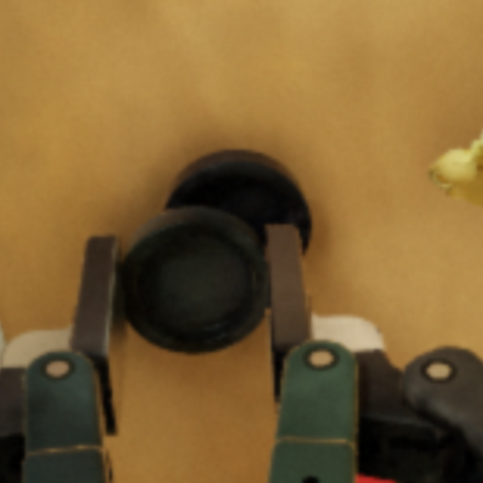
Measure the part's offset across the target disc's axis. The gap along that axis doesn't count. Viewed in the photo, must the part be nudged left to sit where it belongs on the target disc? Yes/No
No
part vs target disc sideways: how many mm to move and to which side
9.3 mm, right
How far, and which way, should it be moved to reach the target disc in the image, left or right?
9.3 mm right
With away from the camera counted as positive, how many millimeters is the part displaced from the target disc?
7.6 mm
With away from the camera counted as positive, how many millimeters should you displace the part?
-7.6 mm
